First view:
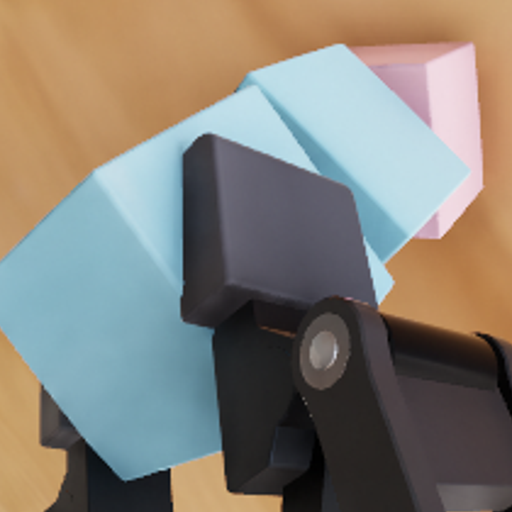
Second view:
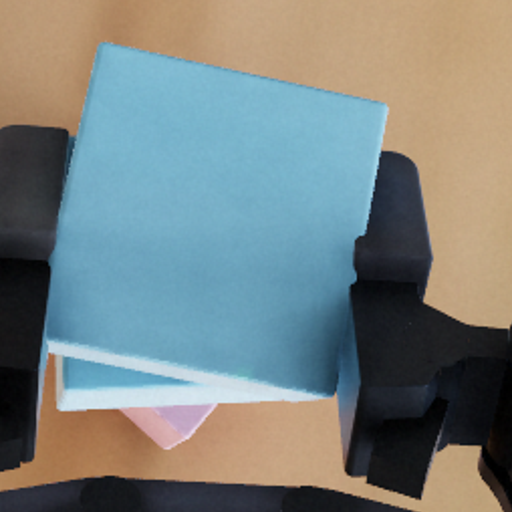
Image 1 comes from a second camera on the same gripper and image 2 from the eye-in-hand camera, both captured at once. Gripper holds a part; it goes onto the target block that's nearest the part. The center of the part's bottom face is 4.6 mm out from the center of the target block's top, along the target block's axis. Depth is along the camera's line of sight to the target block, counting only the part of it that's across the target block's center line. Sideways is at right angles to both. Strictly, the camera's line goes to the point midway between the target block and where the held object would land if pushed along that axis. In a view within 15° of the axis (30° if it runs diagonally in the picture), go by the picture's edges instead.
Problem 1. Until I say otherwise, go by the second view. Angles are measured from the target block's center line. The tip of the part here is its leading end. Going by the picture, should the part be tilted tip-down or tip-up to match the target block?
tip-down
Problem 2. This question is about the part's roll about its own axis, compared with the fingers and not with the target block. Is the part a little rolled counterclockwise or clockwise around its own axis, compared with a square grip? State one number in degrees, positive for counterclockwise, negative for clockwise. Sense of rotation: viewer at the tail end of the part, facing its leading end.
-8
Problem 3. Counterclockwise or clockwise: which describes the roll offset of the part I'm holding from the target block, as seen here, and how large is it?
Clockwise, 14°.
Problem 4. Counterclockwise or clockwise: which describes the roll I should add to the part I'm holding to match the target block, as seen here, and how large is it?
Counterclockwise, 14°.
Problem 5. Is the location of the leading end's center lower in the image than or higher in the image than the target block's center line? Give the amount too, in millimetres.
0.3 mm higher
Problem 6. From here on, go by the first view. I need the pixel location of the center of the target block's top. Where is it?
[266, 223]
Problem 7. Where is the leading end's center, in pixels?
[247, 233]
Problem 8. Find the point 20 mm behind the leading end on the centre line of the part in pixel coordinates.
[160, 306]
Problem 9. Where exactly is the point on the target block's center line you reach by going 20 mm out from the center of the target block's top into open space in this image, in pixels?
[181, 281]
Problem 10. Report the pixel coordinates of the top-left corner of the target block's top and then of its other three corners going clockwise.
[246, 69], [413, 236], [282, 359], [146, 214]
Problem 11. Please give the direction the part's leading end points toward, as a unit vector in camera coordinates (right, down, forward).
[0.50, -0.45, 0.74]
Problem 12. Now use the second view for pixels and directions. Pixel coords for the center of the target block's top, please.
[190, 256]
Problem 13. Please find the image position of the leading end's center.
[195, 247]
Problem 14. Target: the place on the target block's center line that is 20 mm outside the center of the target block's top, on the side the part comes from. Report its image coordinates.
[210, 226]
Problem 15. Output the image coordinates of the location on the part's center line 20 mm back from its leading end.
[208, 227]
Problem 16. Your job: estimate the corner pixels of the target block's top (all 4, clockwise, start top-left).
[58, 133], [308, 128], [324, 381], [63, 393]
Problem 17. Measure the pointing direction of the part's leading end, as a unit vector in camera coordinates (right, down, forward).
[-0.13, 0.23, 0.96]
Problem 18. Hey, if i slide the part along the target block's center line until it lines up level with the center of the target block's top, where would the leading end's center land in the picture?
[191, 253]
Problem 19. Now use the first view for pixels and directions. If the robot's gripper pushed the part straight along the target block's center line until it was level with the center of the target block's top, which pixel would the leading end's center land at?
[264, 221]
